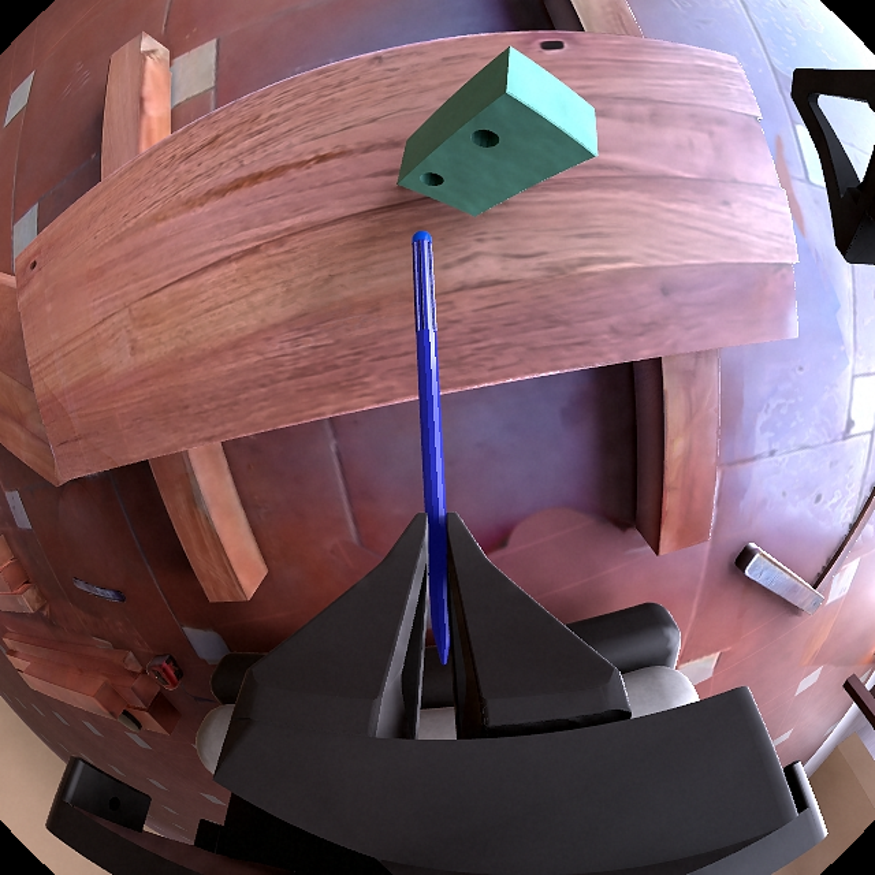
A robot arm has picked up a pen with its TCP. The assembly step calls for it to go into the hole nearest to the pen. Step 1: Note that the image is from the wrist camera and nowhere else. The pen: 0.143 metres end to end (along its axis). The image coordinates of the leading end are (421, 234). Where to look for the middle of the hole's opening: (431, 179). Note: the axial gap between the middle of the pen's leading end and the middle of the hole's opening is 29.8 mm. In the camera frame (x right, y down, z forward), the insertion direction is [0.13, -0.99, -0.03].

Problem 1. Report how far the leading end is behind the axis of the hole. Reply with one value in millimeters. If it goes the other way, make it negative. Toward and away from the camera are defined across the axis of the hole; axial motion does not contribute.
-7.5
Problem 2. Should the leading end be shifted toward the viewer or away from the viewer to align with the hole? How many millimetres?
Away, 7.5 mm
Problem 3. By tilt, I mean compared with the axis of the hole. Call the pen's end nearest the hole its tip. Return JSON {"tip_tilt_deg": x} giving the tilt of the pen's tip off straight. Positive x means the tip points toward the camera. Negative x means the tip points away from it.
{"tip_tilt_deg": -7}
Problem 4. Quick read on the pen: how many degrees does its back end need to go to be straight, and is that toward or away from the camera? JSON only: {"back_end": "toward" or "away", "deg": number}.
{"back_end": "away", "deg": 7}
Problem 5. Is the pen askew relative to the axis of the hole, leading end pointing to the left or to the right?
Left
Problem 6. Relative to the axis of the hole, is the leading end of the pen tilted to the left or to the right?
Left
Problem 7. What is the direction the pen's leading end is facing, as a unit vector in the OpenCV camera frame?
[-0.05, -1.00, 0.08]
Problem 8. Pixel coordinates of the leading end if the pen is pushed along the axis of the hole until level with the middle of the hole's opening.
(432, 168)
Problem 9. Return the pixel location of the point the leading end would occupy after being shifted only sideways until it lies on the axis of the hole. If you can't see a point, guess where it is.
(420, 243)
